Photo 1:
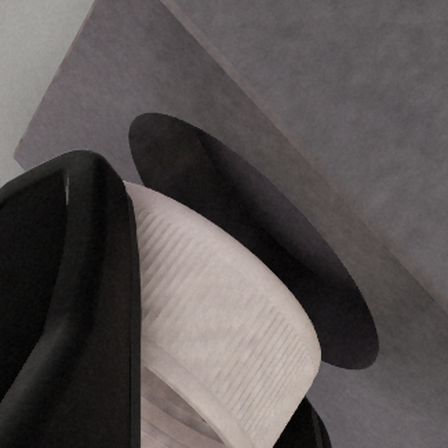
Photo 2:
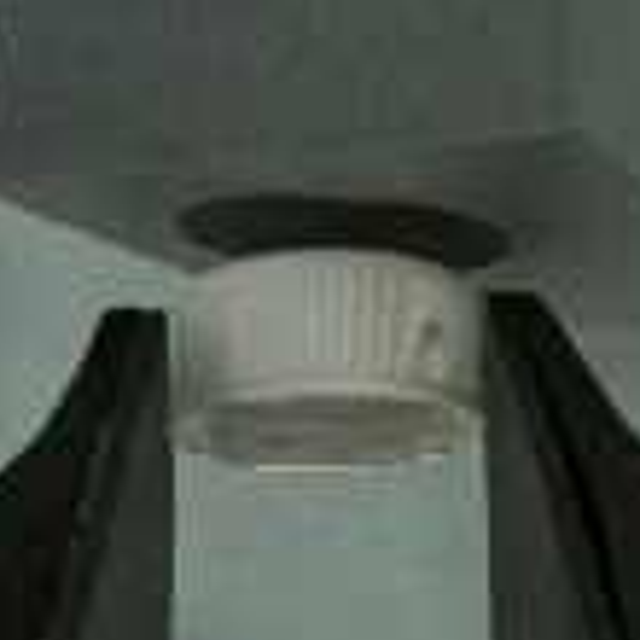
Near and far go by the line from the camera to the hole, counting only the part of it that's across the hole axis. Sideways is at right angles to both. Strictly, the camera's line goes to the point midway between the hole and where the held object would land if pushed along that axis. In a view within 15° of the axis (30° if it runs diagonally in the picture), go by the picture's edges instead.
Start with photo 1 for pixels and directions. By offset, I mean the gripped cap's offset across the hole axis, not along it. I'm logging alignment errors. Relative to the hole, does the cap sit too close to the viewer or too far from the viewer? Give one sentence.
It sits too close to the viewer.
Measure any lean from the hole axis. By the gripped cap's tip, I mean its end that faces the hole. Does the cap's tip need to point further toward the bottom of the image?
Yes
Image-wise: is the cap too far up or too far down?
Too far up
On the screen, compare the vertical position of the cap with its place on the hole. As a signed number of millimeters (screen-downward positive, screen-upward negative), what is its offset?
-1.2 mm
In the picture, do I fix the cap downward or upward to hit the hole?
Fix it downward in the picture.
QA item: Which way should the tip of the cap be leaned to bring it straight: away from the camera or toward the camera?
The tip should be leaned 3° toward the camera.
